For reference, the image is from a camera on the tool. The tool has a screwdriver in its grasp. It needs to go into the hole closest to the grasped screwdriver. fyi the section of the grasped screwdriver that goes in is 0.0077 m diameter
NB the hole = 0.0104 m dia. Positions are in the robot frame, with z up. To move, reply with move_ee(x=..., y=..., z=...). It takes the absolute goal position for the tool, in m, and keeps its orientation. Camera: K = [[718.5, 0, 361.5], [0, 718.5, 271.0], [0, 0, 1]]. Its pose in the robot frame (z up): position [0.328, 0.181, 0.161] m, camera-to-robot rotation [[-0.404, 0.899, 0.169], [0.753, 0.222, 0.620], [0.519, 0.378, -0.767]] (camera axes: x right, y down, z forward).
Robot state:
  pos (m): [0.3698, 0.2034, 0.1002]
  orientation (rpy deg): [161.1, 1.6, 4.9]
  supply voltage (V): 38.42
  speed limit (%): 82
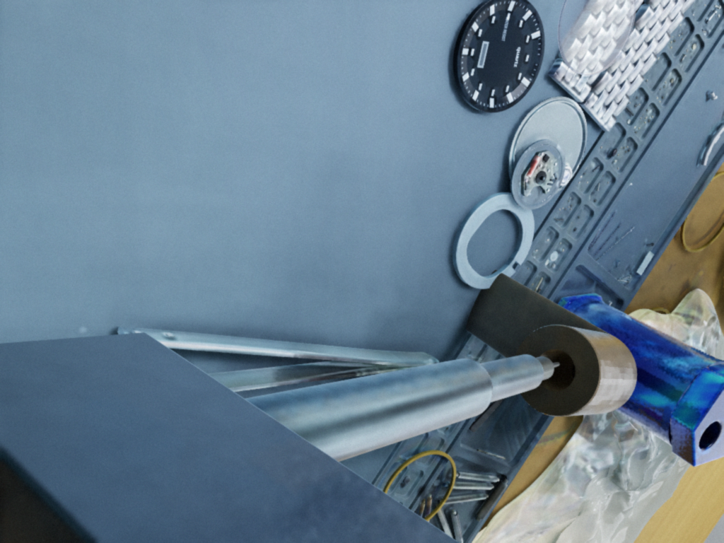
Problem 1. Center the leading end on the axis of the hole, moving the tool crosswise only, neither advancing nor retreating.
move_ee(x=0.3728, y=0.2028, z=0.0976)
